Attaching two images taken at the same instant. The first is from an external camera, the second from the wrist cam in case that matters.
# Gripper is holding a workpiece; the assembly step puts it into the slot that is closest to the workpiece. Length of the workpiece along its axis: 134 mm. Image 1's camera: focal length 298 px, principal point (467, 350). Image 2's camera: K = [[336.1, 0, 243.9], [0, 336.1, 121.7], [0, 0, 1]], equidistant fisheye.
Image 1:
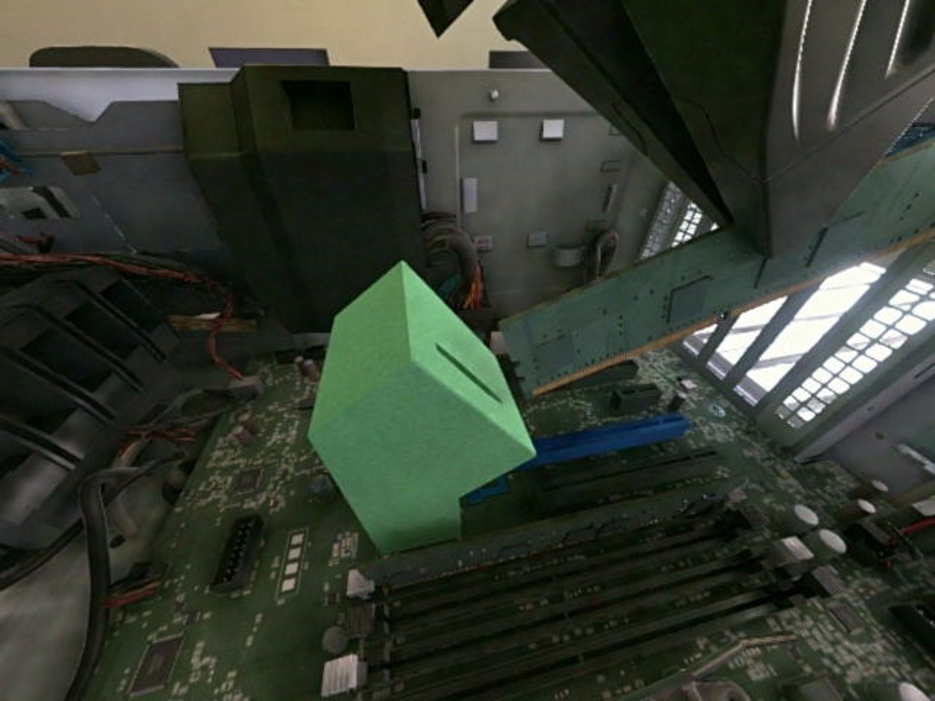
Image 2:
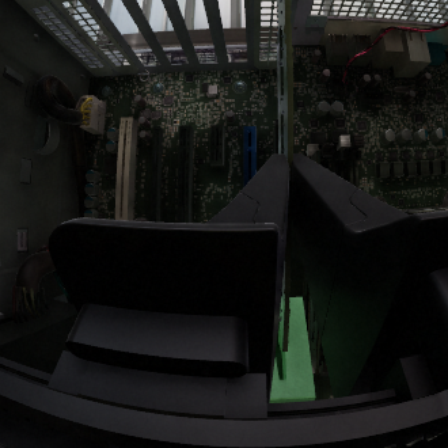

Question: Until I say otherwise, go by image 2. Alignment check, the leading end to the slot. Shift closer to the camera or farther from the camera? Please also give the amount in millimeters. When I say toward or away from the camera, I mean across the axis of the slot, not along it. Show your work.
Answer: Image 2: leading end at (282, 327), slot at (280, 347)
Image 1: leading end at (513, 365), slot at (473, 378)
Let g be the gap along the axis, d the offset away from image 2's camera, and s the offset to the right in image 2
s ≈ 0.0 mm
In image 2 it looks 8.9 mm out along the axis: 0.52 g + 0.85 d = 8.9
In image 1 it looks 10.9 mm out along the axis: 0.96 g + 0.17 d - 0.22 s = 10.9
Solving: g = 10.7 mm, d = 4.0 mm
Answer: Closer, 4.0 mm
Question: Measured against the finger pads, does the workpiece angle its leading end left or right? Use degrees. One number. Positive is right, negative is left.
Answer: 0
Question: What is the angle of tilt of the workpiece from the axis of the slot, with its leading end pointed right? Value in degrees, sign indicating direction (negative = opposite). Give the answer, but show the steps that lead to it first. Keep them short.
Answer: Leading end at (282, 327)
50 mm back along its center line: (285, 218)
If it were straight, that would be at (289, 238)
The difference has a component of 5.4 px left
At about 2.97 px/mm, that's 5.4 / 2.97 = 1.8 mm
Its rear end leans asin(1.8 / 50) = 2° that way, so its leading end points right
Answer: 2
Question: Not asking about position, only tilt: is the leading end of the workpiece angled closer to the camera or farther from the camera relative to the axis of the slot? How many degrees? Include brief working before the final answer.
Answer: If it were straight, the workpiece would be seen about 35° from end-on
It's seen about 50° from end-on
Its rear end leans 50 - 35 = 15° farther from the camera, so its leading end points closer to the camera
Answer: Closer, 15 degrees
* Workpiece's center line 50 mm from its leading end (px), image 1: (694, 291)
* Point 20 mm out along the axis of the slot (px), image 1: (536, 336)
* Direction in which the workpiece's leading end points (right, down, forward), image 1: [-0.92, 0.38, 0.07]
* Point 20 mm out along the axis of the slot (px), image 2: (282, 322)
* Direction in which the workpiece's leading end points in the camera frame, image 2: [0.02, 1.00, 0.08]
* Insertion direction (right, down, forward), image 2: [0.02, 0.94, 0.35]
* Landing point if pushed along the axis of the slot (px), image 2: (281, 340)
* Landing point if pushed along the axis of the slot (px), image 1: (481, 386)
